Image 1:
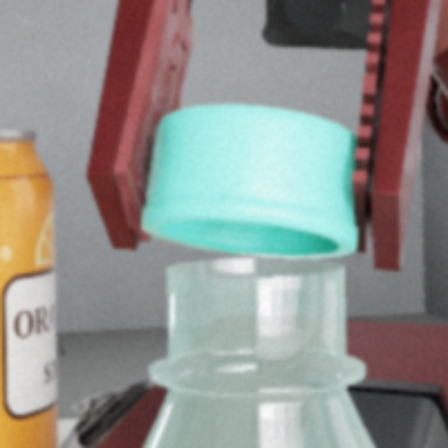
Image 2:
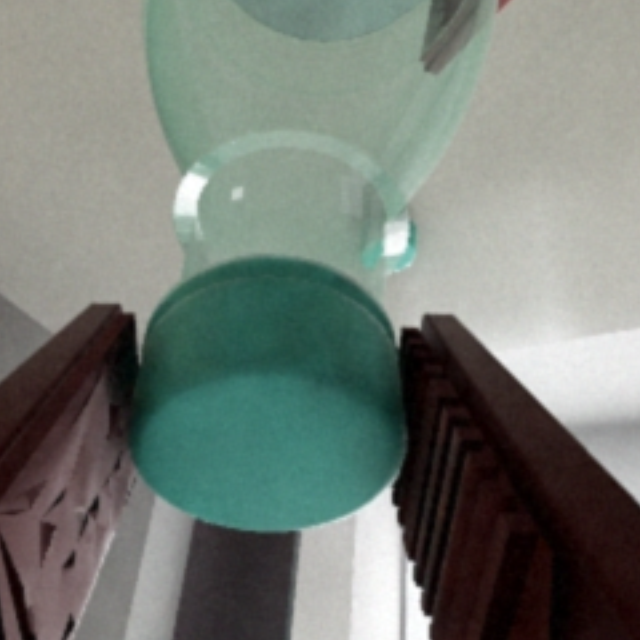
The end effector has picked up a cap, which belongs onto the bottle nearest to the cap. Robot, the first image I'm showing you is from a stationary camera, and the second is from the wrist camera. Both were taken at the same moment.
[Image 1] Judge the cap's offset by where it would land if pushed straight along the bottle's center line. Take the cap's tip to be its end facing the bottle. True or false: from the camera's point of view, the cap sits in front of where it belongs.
True

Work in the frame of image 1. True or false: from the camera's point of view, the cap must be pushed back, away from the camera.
True

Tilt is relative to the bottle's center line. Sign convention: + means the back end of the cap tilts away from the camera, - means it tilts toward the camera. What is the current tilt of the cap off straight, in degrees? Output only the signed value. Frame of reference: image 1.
+14

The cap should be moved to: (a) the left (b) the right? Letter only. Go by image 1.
b

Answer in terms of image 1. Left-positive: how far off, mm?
1 mm

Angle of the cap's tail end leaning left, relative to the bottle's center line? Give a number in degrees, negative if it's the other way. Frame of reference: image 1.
-7

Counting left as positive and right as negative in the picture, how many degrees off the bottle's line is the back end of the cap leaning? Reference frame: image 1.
-7°

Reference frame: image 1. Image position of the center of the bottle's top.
[257, 363]

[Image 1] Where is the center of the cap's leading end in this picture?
[248, 238]

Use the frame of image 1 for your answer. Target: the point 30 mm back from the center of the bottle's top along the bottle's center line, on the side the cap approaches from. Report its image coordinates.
[253, 170]

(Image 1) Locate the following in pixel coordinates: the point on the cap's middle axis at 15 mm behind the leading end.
[257, 144]

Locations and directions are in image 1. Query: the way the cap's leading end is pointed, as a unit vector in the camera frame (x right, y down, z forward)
[-0.10, 0.96, -0.24]

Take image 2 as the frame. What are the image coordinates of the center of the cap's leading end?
[269, 361]

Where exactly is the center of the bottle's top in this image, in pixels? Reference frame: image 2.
[288, 238]

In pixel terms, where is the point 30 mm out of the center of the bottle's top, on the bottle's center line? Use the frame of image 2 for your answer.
[265, 424]

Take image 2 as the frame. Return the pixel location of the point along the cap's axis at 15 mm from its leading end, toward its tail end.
[265, 449]

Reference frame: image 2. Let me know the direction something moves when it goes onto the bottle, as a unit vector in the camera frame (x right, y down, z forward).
[0.12, -0.89, 0.44]

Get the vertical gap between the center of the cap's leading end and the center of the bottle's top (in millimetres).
20 mm

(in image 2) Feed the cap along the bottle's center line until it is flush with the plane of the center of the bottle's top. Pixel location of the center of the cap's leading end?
[283, 248]

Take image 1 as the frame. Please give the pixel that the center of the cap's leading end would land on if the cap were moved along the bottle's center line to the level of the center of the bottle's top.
[250, 366]

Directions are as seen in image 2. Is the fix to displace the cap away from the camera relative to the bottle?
No

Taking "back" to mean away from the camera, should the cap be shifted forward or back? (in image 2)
forward
